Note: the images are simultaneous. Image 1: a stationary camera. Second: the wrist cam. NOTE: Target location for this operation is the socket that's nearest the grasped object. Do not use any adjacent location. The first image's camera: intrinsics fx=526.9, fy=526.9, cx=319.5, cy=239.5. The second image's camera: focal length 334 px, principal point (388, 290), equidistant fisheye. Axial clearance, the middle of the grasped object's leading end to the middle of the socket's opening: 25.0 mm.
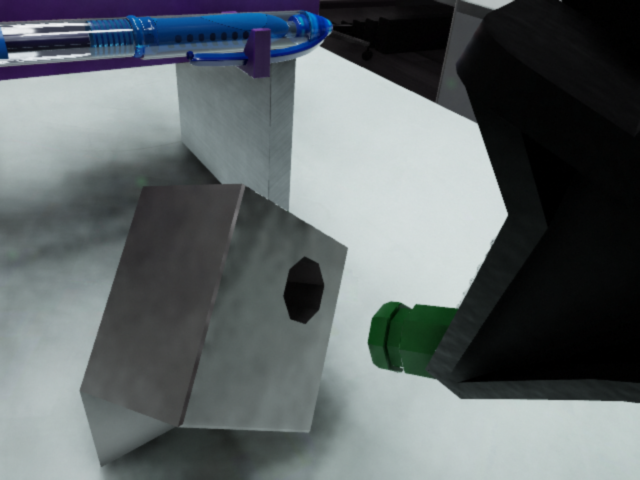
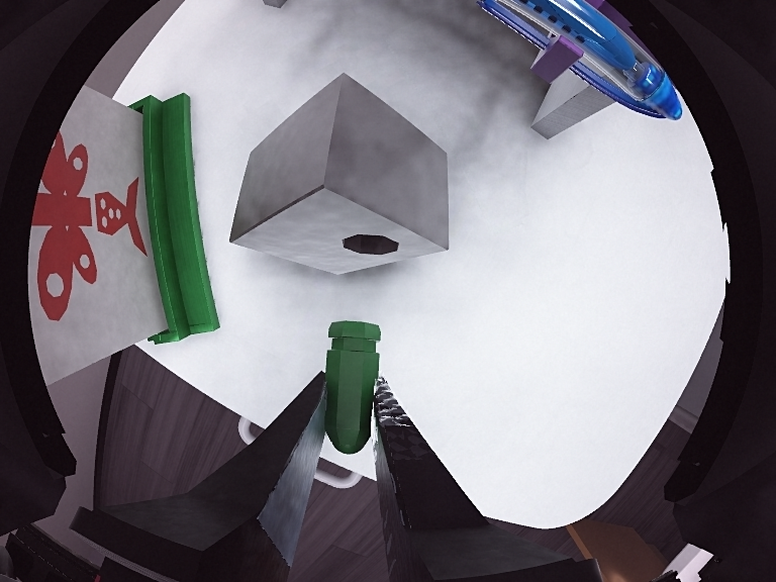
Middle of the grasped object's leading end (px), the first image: (382, 335)
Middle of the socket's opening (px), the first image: (304, 290)
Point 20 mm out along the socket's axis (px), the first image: (365, 297)
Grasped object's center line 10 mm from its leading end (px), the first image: (418, 340)
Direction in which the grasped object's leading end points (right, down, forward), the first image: [-0.81, -0.03, 0.58]
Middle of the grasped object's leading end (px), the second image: (355, 324)
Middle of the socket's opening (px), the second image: (370, 245)
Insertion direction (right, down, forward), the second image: [0.05, -0.97, 0.22]
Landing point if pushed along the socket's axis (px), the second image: (360, 253)
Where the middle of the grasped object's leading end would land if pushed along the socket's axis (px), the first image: (305, 322)

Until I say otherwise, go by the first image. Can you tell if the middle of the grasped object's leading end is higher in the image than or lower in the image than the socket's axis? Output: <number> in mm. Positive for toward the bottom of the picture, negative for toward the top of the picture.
9

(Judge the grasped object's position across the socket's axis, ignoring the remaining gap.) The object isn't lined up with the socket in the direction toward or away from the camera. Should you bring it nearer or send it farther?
Nearer

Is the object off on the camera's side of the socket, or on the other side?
the other side
